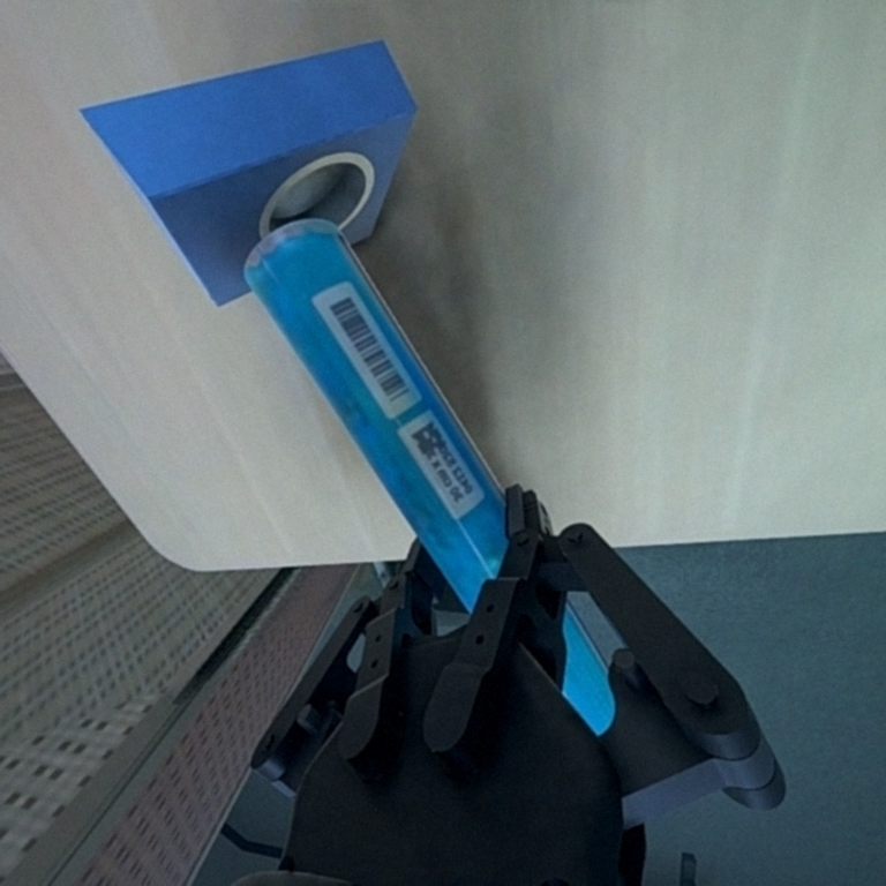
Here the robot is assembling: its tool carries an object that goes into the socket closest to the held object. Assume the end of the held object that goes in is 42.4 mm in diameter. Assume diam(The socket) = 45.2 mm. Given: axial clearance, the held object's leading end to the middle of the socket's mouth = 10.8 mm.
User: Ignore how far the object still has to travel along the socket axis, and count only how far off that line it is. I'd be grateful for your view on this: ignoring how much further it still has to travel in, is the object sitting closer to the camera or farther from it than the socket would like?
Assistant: closer
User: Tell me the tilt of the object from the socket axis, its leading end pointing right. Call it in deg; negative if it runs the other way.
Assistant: 1
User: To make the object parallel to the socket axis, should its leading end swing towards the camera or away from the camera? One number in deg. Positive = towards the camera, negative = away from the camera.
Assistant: 5
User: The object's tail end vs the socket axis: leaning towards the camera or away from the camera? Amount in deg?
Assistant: 5° towards
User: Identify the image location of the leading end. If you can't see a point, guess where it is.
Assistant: [294, 256]
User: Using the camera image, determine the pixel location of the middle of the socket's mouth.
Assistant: [319, 209]
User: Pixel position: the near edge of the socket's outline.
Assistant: [304, 176]
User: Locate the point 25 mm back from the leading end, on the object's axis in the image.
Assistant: [331, 313]
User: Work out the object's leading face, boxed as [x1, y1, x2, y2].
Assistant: [242, 216, 340, 289]
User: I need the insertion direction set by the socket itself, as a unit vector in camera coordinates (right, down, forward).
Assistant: [-0.53, -0.80, -0.27]
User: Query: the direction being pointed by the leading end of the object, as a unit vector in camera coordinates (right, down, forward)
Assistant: [-0.52, -0.83, -0.19]
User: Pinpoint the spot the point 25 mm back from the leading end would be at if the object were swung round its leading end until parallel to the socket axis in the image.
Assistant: [333, 313]
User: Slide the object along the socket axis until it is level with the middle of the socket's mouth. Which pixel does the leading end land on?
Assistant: [276, 229]
